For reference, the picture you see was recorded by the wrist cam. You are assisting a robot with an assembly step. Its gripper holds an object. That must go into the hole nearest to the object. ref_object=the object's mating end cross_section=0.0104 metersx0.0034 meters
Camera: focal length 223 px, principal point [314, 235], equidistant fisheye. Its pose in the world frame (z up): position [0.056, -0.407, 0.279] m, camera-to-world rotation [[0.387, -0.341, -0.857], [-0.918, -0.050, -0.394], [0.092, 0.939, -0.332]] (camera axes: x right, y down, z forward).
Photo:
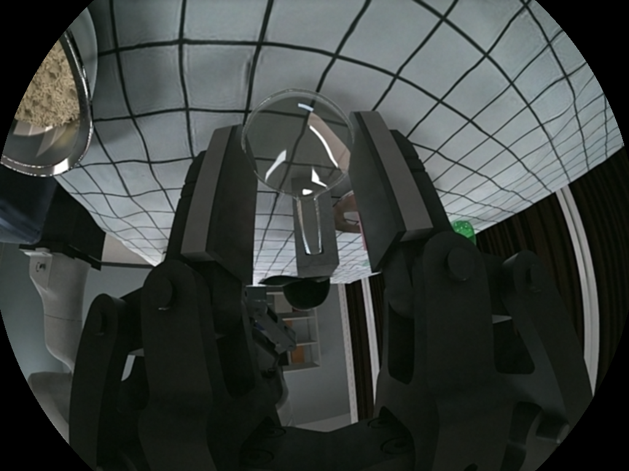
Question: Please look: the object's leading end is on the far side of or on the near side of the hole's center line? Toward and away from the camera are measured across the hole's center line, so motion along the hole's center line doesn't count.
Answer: Near side

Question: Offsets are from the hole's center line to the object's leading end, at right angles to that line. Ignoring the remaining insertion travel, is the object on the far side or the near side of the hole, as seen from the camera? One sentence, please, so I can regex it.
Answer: It is on the near side.

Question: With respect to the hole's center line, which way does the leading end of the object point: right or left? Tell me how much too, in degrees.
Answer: 4.8 degrees right

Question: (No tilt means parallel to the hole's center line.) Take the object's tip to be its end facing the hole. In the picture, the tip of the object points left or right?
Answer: right

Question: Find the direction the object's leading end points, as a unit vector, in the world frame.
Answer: [-0.91, -0.42, 0.01]

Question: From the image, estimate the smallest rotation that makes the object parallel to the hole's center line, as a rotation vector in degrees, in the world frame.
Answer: [0, -1, -5]

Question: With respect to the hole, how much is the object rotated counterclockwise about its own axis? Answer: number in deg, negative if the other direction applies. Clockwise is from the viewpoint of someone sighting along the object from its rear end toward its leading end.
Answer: -1.0

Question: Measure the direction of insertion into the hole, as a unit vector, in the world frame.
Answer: [-0.94, -0.34, 0.00]

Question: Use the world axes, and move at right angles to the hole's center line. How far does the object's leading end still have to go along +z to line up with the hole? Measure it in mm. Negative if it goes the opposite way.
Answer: -3.0

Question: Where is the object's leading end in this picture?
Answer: [314, 252]

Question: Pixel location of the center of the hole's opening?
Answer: [314, 249]

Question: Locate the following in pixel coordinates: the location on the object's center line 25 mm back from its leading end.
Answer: [312, 241]

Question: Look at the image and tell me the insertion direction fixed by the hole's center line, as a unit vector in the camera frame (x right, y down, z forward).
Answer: [-0.05, 0.34, 0.94]

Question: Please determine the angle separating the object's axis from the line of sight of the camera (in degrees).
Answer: 15.9

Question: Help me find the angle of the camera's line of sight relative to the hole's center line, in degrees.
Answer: 16.3

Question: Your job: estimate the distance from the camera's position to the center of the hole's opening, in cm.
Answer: 16.8 cm

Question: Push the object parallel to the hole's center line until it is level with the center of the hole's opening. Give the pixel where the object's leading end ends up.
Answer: [314, 253]
